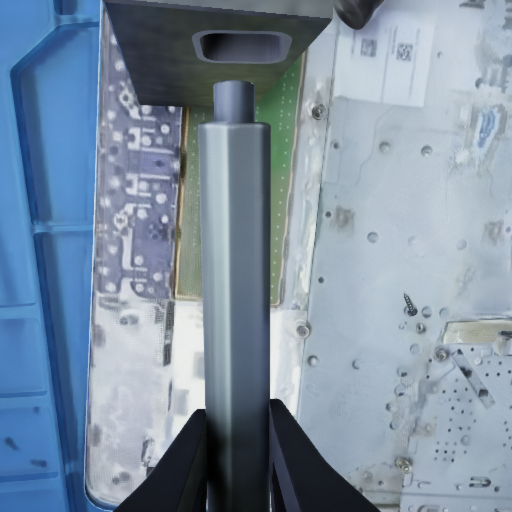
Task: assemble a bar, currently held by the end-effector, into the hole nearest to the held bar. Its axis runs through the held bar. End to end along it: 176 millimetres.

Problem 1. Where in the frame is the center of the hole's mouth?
(241, 48)

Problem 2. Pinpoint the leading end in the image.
(234, 85)

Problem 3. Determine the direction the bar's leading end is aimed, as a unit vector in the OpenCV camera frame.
[0.00, -0.99, -0.16]

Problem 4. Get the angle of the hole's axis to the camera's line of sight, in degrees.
71 deg

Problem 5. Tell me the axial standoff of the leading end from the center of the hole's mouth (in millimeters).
8 mm

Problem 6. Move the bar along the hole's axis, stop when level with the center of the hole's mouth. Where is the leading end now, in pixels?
(234, 48)

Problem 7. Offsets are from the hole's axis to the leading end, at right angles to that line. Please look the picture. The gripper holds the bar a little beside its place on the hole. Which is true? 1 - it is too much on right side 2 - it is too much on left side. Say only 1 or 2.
2

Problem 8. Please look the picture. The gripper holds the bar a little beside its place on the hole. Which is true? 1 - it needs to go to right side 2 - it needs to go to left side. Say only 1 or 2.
1

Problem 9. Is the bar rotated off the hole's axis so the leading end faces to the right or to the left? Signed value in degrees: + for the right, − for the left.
0

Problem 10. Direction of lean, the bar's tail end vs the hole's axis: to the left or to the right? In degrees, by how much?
0 deg

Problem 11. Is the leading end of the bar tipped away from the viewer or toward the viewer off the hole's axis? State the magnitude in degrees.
Toward, 1 deg

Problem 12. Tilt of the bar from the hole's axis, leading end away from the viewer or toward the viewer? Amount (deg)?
Toward, 1 deg
